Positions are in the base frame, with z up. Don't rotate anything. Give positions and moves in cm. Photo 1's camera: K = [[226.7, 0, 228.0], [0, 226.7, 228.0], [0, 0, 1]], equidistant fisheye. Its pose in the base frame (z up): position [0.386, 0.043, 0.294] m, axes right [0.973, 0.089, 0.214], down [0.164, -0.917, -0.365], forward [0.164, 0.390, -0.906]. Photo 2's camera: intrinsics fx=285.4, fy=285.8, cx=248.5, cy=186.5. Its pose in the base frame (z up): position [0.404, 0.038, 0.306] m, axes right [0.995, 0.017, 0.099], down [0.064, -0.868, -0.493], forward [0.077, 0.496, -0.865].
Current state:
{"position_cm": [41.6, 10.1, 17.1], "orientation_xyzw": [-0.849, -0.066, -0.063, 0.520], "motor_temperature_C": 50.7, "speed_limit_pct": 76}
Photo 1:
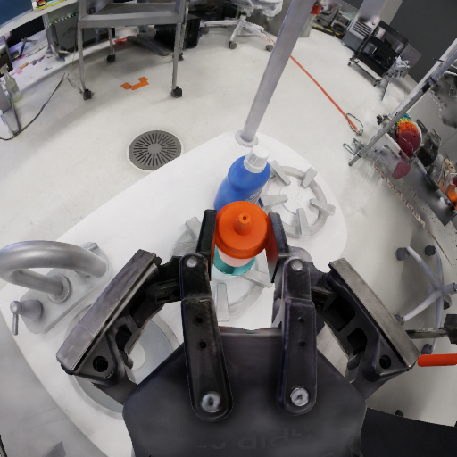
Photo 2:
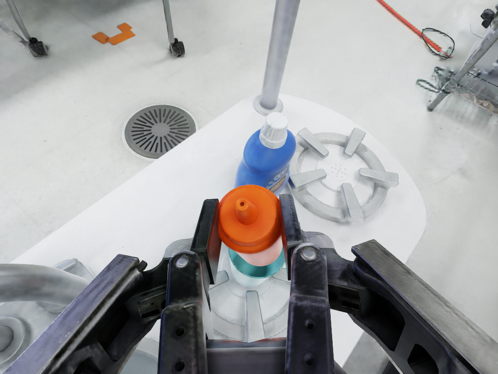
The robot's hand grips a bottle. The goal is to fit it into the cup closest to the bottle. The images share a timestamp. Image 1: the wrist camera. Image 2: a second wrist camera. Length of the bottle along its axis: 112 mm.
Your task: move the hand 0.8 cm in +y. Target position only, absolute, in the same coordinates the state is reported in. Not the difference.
[41.6, 10.9, 17.1]
